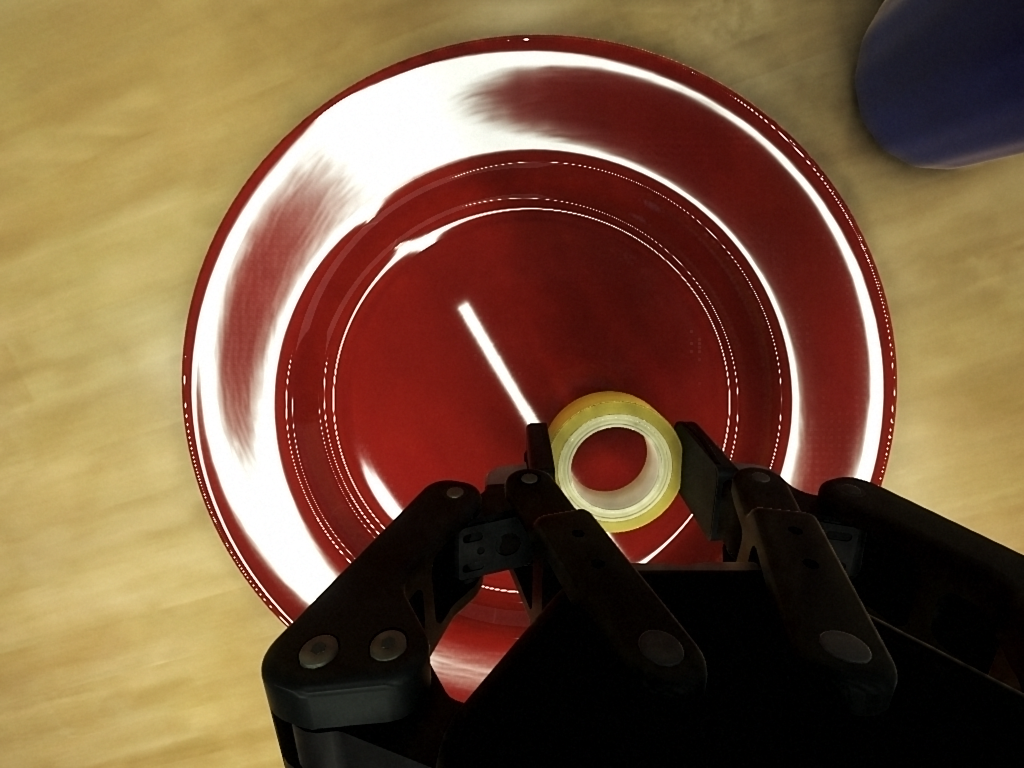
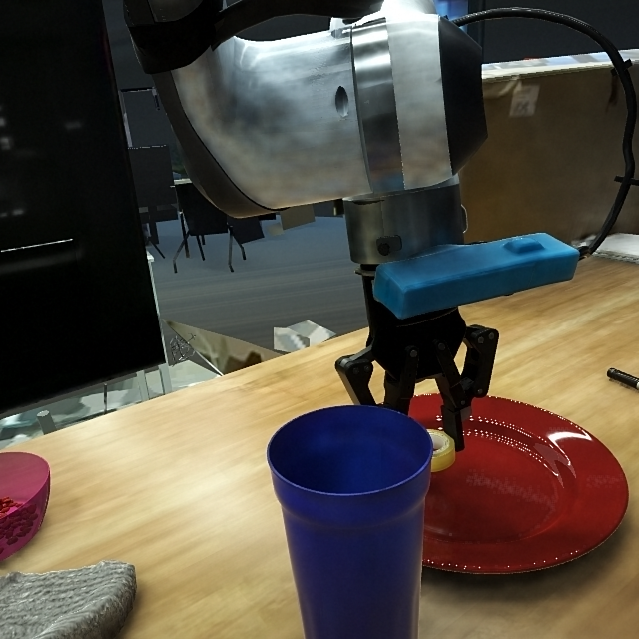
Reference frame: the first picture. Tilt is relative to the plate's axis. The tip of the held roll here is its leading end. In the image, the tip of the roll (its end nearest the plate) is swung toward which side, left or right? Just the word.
left
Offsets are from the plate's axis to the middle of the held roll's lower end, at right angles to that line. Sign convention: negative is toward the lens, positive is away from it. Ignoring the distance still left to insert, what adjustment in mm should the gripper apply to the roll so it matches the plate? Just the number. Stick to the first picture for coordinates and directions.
-11
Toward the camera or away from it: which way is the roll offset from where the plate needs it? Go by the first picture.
Away
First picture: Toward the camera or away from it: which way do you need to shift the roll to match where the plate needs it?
Toward
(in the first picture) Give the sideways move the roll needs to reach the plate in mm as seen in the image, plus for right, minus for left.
-27 mm
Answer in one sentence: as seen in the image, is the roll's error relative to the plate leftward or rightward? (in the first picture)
Its error is rightward.
